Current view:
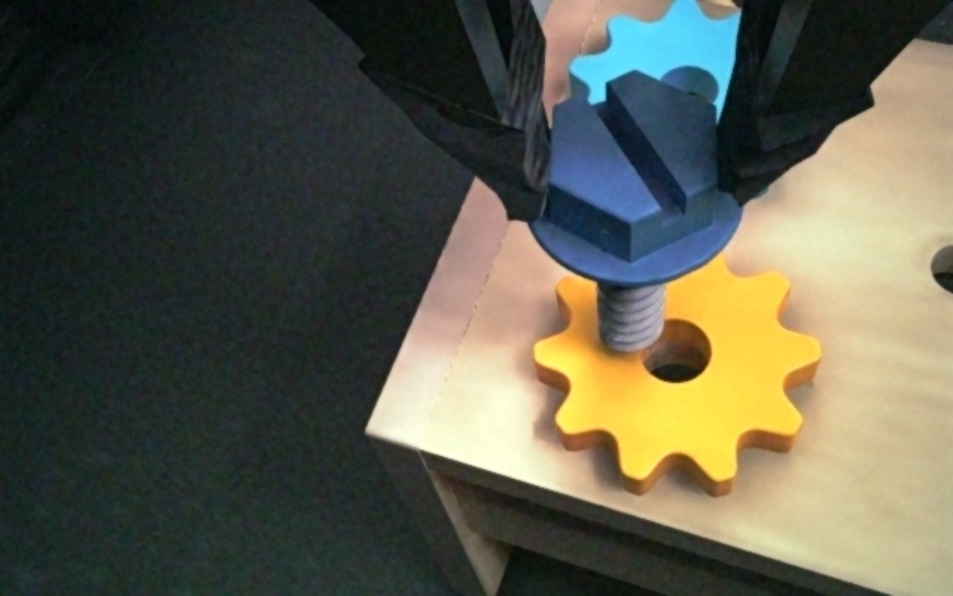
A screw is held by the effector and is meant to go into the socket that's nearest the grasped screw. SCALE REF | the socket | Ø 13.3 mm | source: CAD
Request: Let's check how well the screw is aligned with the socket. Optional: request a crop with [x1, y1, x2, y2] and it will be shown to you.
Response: [490, 180, 780, 470]
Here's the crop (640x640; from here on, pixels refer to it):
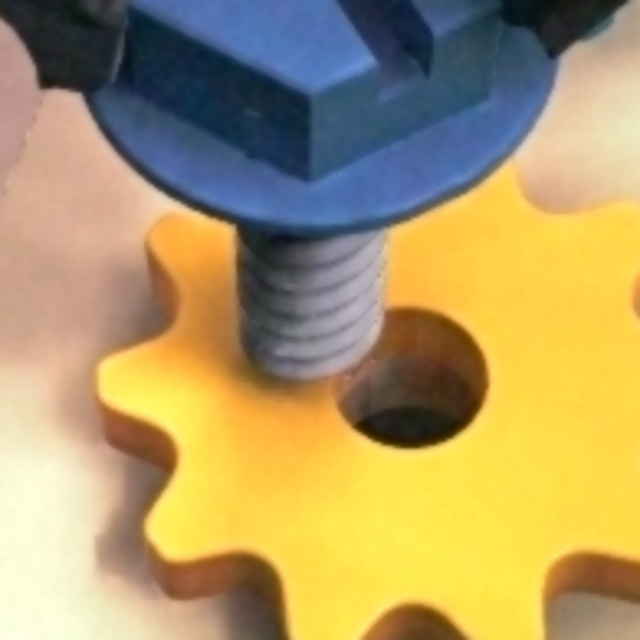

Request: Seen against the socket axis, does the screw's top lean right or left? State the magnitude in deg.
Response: Right, 1°

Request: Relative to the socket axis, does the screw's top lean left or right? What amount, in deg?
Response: Right, 1°

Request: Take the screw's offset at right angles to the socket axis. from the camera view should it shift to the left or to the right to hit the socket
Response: to the right

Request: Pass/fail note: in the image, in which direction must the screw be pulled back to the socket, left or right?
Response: Right

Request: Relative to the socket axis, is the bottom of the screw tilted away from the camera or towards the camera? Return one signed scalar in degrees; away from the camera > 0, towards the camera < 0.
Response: 0

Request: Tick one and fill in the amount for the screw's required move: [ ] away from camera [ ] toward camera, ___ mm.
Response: Toward camera, 3.2 mm

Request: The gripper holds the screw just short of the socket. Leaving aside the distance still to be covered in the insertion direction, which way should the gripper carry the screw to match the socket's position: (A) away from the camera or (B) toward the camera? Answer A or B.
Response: B

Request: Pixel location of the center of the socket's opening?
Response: [408, 376]

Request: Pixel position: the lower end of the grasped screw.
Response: [303, 331]

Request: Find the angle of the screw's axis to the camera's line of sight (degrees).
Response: 27°

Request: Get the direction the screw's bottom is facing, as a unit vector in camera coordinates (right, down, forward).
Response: [0.12, 0.48, 0.87]

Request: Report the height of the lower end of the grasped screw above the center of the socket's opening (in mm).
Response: 1.8 mm

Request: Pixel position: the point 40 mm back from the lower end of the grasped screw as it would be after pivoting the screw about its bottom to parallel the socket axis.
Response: [297, 78]

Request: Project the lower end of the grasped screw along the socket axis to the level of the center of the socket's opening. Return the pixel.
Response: [303, 341]
